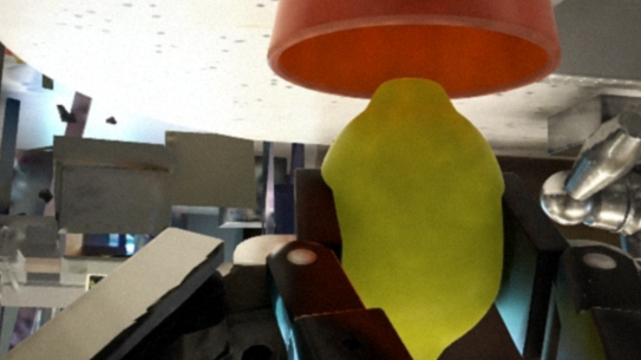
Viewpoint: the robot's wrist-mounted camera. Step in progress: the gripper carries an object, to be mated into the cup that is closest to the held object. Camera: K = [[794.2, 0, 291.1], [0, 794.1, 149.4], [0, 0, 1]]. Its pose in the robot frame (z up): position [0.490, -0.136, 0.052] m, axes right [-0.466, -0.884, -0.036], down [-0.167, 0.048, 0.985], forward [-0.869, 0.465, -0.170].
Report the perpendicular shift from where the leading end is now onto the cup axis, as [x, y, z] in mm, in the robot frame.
[7.1, -2.5, 0.0]
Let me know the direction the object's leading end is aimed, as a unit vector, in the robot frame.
[0.00, 0.01, -1.00]
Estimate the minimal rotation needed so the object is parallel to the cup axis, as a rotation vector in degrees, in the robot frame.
[-1, 0, 0]
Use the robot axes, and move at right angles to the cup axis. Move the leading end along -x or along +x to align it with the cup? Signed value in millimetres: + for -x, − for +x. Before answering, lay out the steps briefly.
Move right ≈ 0.0 mm, along [-0.34, -0.94, 0.00]
Move farther from the camera ≈ -7.6 mm, along [-0.94, 0.34, 0.00]
x: 0.0 × -0.34 + -7.6 × -0.94 = 7.1 mm
Final answer: -7.1
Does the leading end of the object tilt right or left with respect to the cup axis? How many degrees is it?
left, 1°
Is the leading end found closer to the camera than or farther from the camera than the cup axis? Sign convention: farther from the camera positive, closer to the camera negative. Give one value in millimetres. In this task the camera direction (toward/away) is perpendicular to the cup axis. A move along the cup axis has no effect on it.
7.6
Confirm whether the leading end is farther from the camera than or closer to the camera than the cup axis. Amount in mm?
farther, 7.6 mm
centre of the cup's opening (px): (410, 68)
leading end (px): (410, 80)
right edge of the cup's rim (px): (547, 68)
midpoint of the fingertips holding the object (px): (402, 203)
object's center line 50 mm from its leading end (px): (409, 321)
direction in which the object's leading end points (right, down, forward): [0.03, -0.98, 0.17]
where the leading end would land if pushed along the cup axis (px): (410, 78)
